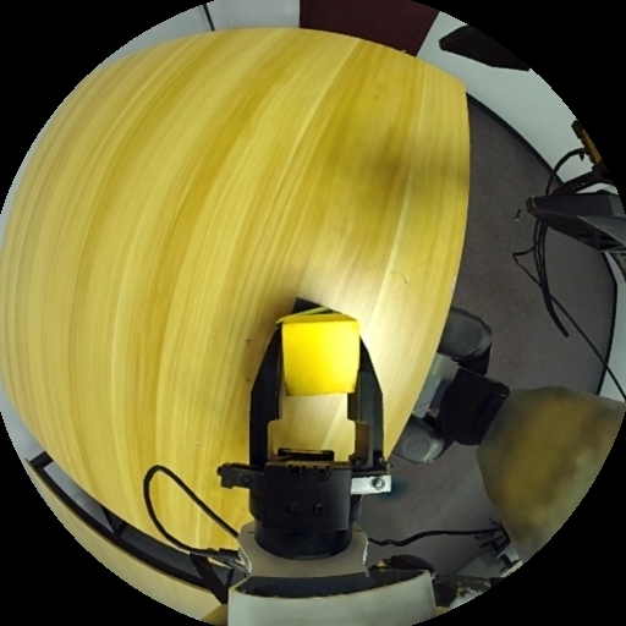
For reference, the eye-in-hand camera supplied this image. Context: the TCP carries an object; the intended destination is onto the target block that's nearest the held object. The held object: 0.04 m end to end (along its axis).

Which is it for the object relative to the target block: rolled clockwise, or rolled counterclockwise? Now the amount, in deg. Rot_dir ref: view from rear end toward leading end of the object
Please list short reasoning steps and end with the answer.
Across its leading end, its midline runs from [288, 344] to [345, 342]
Matched to the target block, that would run from [289, 350] to [344, 336]
So it's rolled about 13° clockwise
So: Clockwise, 13 degrees
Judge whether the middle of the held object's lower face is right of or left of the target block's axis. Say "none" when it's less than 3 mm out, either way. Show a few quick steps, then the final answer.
Leading end at [317, 343], target block at [310, 344]
Gap along the axis ≈ 0.4 mm
Pushed straight on, it lands at [317, 343]
Its miss has a component of 6.3 px right
Scale that way ≈ 1.5 px/mm
Offset = 6.3 / 1.5 = 4.2 mm
So: Right
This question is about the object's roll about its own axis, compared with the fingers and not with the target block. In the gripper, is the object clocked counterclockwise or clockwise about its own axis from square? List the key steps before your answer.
Across its leading end, its midline runs from [288, 344] to [345, 342]
Square in the fingers, that would run from [288, 341] to [345, 345]
So it's rolled about 6° counterclockwise
So: Counterclockwise
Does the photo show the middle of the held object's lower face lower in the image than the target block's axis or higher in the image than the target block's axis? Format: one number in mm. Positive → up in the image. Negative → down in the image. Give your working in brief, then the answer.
Leading end at [317, 343], target block at [310, 344]
Gap along the axis ≈ 0.4 mm
Pushed straight on, it lands at [317, 343]
Its miss has a component of 0.9 px up in the image
Scale that way ≈ 1.47 px/mm
Offset = 0.9 / 1.47 = 0.6 mm
So: 0.6
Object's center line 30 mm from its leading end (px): [320, 355]
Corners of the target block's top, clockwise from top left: [274, 323], [332, 307], [346, 363], [290, 378]
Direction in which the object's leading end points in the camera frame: [-0.04, -0.07, 1.00]
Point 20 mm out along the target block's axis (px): [311, 351]
